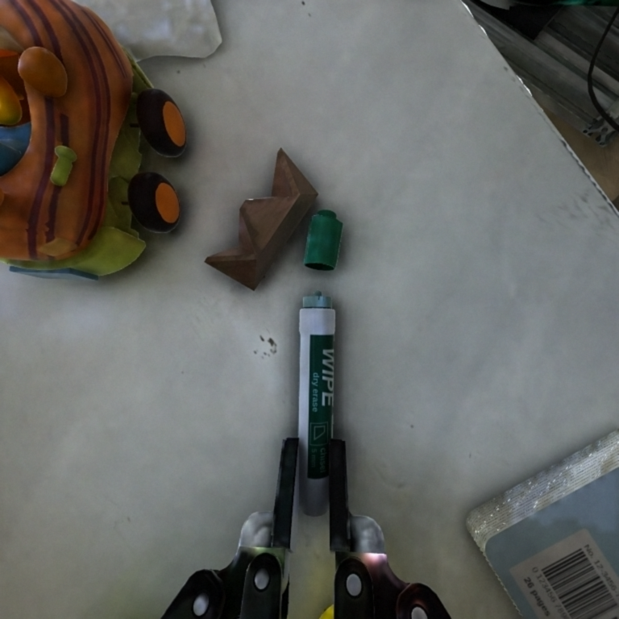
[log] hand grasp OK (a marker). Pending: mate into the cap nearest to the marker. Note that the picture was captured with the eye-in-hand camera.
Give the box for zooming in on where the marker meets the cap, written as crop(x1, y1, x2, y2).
crop(240, 240, 390, 390)
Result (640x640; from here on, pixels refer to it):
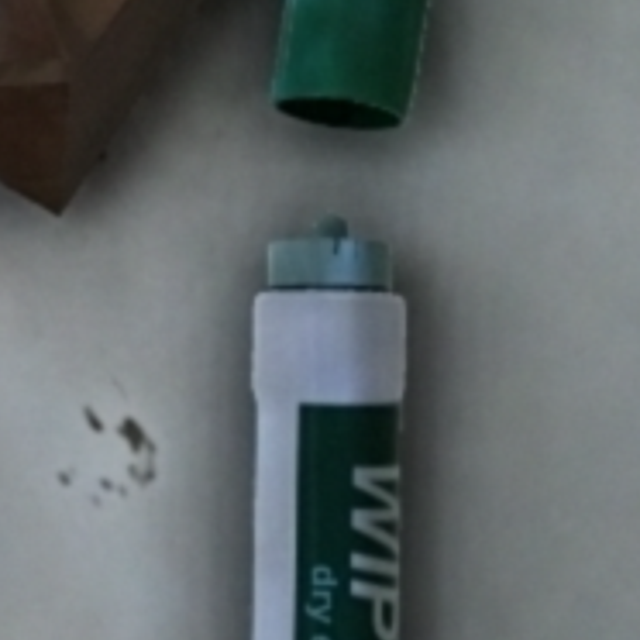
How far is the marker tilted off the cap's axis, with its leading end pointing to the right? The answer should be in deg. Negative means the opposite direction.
-7
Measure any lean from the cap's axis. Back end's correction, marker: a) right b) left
b
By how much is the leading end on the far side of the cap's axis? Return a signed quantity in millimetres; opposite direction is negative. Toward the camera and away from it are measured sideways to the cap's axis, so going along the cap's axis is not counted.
-1.7
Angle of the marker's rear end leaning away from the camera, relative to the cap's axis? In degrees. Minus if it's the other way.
0
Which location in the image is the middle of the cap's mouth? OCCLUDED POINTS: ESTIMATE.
(338, 113)
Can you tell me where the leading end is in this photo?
(331, 212)
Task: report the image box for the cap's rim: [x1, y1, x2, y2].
[276, 96, 401, 129]
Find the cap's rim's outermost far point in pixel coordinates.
(337, 127)
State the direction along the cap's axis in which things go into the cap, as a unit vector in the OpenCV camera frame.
[0.14, -0.99, 0.05]
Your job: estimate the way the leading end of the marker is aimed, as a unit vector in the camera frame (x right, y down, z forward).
[0.02, -1.00, 0.05]
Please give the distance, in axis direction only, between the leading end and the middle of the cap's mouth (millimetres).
11.9 mm
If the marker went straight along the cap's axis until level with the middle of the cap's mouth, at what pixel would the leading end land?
(345, 111)
